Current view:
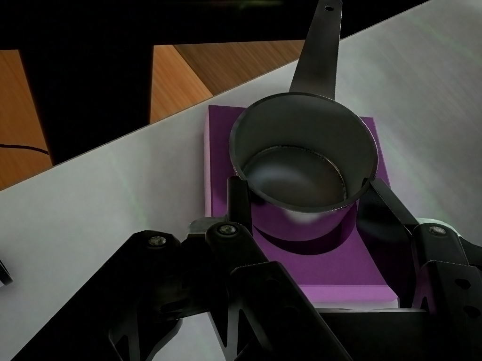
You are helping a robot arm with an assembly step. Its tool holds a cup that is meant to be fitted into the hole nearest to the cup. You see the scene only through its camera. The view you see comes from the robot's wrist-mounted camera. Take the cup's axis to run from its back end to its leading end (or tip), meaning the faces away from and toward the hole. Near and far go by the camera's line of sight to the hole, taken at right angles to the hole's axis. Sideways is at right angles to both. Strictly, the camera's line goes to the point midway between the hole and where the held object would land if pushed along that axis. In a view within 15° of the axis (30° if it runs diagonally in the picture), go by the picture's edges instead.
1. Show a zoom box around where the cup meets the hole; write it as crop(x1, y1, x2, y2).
crop(130, 60, 370, 300)
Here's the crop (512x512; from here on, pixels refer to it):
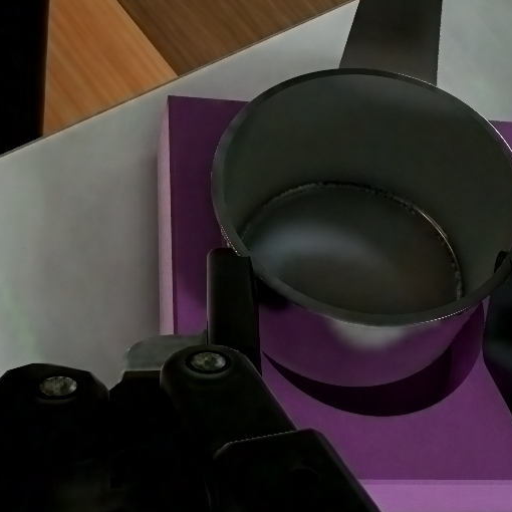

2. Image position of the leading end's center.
(344, 279)

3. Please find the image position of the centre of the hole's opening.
(364, 296)

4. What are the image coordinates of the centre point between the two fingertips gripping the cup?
(364, 294)

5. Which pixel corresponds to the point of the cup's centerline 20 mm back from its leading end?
(361, 221)

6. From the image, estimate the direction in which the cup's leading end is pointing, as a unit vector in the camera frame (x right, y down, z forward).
[-0.05, 0.55, 0.84]

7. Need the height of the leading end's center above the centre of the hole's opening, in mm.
8.1

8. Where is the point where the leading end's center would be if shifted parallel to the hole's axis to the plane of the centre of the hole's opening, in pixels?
(333, 298)

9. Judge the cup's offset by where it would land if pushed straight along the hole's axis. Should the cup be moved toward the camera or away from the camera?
away from the camera

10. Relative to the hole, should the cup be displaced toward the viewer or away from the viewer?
Away from the viewer

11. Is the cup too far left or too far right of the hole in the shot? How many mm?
Left, 5.1 mm

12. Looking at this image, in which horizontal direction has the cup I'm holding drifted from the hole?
To the left.

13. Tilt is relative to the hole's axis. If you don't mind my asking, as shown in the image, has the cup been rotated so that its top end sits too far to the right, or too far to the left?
Its top end sits 8° too far to the left.
